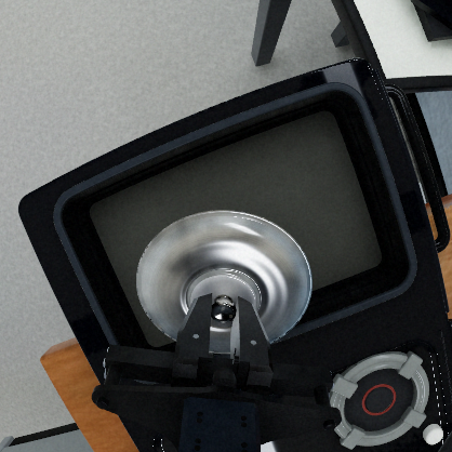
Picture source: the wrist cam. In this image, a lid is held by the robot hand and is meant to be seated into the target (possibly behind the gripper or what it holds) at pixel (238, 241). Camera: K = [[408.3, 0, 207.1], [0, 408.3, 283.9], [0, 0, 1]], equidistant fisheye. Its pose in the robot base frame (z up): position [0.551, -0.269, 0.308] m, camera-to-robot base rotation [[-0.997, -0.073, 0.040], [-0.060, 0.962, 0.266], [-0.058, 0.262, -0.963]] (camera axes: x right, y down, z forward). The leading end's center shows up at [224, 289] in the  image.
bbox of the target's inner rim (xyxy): [52, 83, 415, 383]
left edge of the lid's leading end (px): [137, 288]
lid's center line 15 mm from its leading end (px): [223, 307]
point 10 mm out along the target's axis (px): [238, 243]
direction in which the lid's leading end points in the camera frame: [0.05, -0.58, 0.81]
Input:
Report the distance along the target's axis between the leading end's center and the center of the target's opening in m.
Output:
Can't tell exactly when looking along the axis: probably 0.0420 to 0.0700 m. A side view would settle it.
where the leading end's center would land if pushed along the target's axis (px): [225, 269]
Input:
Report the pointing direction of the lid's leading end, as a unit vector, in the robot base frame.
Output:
[0.02, -0.35, -0.94]
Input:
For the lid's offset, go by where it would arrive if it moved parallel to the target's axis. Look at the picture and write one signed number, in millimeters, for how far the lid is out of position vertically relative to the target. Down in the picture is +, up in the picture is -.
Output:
+19.1 mm
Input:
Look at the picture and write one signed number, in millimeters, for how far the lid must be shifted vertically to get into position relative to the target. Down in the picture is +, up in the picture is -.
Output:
-19.1 mm
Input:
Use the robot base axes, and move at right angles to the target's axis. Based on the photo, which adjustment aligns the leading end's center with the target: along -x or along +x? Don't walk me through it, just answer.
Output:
-x
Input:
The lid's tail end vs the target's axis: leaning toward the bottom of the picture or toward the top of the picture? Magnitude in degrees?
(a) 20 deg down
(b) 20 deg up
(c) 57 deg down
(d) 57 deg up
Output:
a
